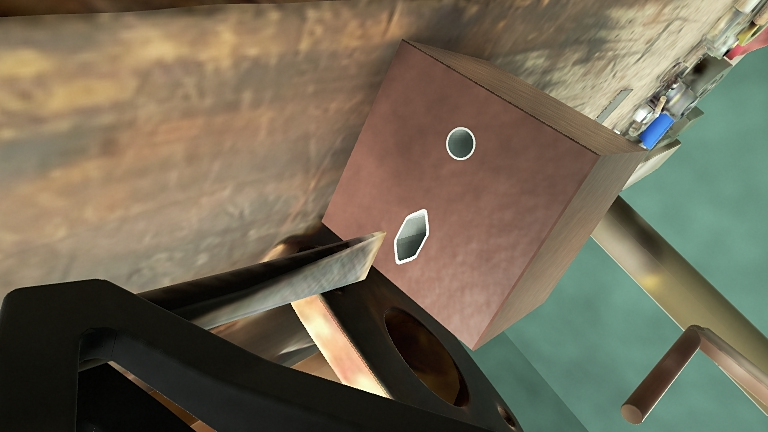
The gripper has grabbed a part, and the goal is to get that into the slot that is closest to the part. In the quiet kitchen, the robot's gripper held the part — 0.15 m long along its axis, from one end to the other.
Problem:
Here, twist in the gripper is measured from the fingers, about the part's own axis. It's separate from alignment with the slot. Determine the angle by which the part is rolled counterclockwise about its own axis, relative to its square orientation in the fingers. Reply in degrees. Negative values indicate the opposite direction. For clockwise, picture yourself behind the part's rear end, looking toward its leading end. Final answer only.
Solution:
-1
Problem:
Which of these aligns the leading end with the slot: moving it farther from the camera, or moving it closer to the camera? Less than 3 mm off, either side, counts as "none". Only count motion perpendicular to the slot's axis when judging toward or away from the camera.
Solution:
Farther
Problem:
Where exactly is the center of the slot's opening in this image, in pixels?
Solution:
[411, 237]
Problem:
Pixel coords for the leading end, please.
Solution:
[374, 255]
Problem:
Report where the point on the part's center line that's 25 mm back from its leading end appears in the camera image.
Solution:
[309, 273]
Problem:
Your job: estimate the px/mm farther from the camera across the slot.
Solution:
2.6
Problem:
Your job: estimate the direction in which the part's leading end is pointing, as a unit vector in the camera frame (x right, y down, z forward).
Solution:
[0.60, -0.12, 0.79]
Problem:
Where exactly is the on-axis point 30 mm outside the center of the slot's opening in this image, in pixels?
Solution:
[352, 253]
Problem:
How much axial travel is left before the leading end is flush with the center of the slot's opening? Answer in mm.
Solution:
27 mm
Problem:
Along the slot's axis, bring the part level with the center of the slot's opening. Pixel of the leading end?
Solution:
[424, 240]
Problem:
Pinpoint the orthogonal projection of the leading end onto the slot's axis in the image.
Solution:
[359, 251]
